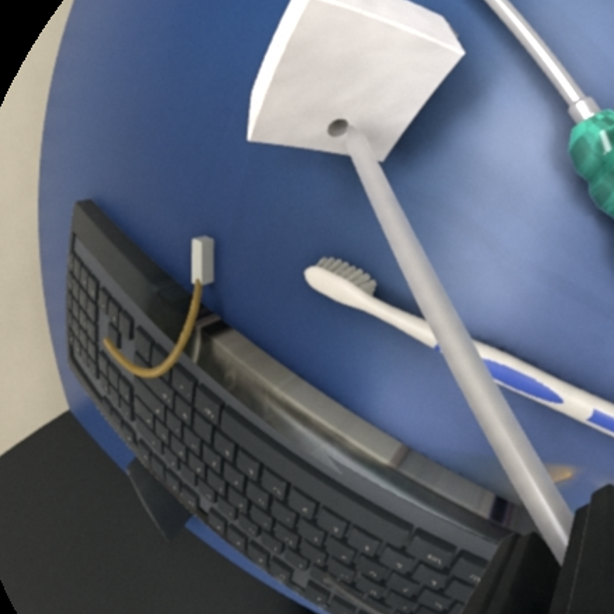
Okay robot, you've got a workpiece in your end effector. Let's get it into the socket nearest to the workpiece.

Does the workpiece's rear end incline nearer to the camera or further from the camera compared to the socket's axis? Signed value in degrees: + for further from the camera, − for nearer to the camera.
-10
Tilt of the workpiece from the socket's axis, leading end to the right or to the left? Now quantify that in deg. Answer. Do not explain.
left, 7°
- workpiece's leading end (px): (349, 127)
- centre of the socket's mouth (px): (338, 128)
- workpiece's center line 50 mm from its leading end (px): (402, 231)
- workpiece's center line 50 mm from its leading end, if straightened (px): (380, 262)
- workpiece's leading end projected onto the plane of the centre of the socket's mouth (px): (348, 124)
